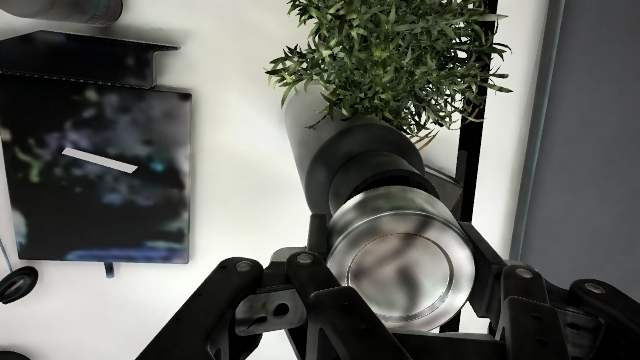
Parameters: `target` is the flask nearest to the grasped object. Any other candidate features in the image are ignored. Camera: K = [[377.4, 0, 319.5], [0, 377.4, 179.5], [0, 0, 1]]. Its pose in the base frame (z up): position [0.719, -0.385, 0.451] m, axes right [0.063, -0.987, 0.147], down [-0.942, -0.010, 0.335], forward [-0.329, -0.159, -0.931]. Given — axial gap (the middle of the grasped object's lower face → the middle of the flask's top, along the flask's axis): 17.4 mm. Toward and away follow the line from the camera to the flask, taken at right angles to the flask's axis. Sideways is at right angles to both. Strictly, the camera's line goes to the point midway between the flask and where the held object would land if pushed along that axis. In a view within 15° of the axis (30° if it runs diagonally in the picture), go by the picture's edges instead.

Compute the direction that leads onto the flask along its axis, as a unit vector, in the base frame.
[0.00, 0.00, -1.00]

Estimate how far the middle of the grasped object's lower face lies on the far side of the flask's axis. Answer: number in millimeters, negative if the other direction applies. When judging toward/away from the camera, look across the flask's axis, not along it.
0.1

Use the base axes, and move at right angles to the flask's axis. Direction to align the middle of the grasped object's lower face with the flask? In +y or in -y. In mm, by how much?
-y, 5.9 mm

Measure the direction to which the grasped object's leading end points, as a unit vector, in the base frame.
[0.04, -0.16, -0.99]

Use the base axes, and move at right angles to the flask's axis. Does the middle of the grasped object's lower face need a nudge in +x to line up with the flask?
Yes

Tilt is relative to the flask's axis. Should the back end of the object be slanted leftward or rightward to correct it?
It should be slanted rightward.

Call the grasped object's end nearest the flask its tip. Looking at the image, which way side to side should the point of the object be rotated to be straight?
Left

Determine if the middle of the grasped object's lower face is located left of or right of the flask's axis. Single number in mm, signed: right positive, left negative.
-7.5

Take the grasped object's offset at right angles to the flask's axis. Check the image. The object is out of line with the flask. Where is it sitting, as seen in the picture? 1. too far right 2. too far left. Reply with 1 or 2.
2

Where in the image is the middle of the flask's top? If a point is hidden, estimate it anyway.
[391, 219]

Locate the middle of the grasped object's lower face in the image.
[390, 247]

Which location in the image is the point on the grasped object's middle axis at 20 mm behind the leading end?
[398, 275]

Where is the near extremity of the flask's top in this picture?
[364, 179]

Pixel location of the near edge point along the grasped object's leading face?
[354, 195]

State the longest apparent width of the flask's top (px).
106 px

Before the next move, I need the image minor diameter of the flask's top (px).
91 px

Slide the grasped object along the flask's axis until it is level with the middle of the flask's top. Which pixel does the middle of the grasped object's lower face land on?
[378, 228]

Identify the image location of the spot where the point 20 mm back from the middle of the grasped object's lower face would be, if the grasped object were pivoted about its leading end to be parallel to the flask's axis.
[407, 274]
